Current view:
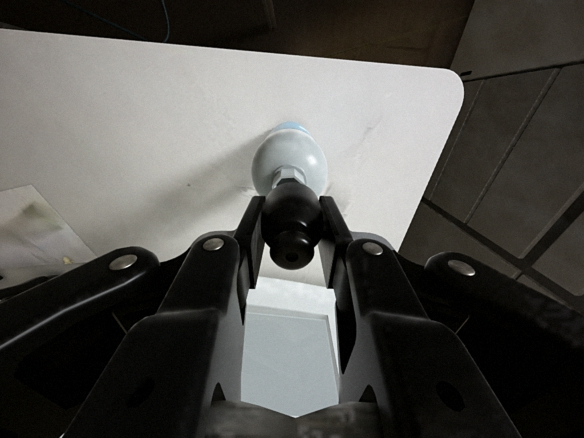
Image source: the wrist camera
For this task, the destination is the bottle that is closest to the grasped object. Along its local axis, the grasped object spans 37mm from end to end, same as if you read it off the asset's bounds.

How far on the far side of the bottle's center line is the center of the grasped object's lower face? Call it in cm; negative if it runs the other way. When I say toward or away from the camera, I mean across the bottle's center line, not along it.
-0.31
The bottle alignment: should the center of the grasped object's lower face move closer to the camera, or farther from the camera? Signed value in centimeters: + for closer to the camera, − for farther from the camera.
-0.31
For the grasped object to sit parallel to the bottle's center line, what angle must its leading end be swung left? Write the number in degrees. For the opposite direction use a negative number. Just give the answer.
0
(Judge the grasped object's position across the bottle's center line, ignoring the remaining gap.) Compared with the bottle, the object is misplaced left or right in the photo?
Right
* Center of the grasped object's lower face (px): (292, 207)
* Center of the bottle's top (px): (288, 191)
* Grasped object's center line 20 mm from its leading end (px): (292, 229)
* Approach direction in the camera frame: [-0.01, -0.51, 0.86]
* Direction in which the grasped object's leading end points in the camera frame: [0.00, -0.51, 0.86]
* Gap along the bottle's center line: 2.88 cm
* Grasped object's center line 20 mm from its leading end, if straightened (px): (292, 229)
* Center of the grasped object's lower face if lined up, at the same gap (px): (288, 212)
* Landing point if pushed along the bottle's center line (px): (291, 187)
